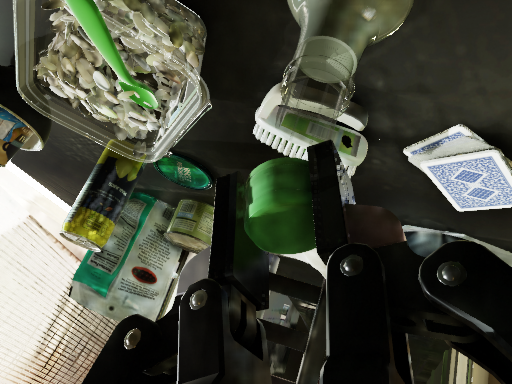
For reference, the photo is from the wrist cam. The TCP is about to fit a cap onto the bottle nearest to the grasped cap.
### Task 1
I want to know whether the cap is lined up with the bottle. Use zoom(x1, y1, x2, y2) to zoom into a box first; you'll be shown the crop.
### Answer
zoom(180, 70, 410, 300)
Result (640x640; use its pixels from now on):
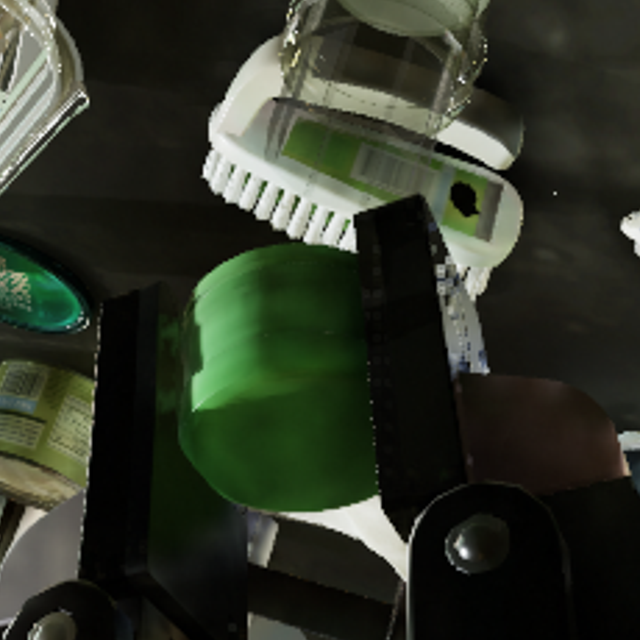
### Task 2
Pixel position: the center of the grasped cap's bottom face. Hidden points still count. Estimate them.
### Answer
(295,322)
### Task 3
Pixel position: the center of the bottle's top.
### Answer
(343,164)
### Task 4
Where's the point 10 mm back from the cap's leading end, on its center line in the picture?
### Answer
(299,392)
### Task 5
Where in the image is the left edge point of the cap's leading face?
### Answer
(184,309)
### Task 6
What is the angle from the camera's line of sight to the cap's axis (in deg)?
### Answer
47.4
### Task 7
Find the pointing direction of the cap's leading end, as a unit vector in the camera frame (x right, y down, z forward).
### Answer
[0.01, -0.75, 0.67]
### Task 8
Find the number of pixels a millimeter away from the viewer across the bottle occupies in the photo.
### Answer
5.0
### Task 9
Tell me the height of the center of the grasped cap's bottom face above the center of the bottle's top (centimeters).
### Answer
2.1
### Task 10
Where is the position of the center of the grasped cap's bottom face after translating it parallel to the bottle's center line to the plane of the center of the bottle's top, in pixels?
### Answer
(343,176)
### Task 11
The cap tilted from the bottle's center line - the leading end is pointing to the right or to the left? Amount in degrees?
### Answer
15.2 deg left
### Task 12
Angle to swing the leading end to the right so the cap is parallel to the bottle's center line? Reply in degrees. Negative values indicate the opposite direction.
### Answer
15.2
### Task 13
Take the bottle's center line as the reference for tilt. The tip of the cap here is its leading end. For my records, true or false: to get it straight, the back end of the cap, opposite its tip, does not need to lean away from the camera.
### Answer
False
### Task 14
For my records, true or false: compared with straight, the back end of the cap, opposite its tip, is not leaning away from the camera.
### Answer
True
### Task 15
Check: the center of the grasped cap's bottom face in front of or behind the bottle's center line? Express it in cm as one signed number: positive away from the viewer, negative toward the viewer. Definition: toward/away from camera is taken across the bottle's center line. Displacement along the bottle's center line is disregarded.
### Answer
0.2
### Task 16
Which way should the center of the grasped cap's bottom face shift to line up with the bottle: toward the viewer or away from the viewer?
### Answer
toward
